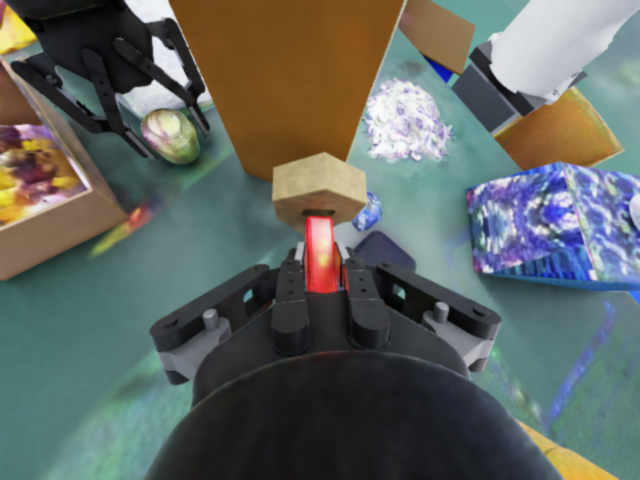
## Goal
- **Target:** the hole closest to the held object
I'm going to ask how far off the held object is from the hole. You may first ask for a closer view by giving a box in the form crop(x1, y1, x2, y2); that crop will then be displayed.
crop(260, 180, 380, 300)
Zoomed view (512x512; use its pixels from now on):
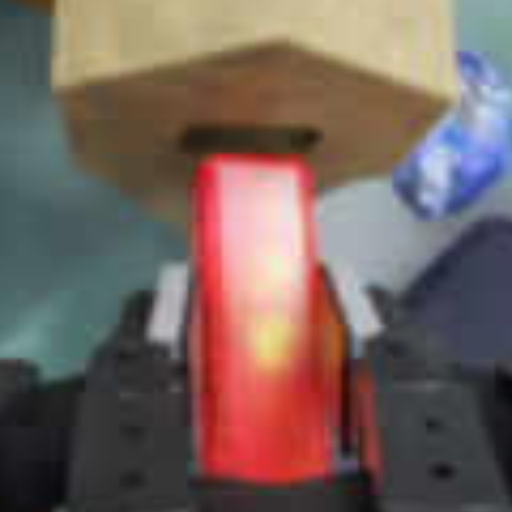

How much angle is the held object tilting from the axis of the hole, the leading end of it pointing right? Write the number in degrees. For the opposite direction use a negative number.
-1

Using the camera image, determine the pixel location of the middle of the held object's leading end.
[250, 159]

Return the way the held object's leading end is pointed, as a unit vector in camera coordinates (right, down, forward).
[-0.04, -0.97, 0.25]

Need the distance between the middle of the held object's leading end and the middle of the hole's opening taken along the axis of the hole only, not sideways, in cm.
0.25 cm

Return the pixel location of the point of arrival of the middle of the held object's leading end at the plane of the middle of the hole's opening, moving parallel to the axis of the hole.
[249, 148]

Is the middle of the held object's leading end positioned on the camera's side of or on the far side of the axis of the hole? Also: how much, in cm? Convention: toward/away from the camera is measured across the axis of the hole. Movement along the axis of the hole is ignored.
Unclear from this view: probably between 0.10 cm to the far side and 1.20 cm to the far side. A closer look or another angle would help.

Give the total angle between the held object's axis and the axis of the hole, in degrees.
1°
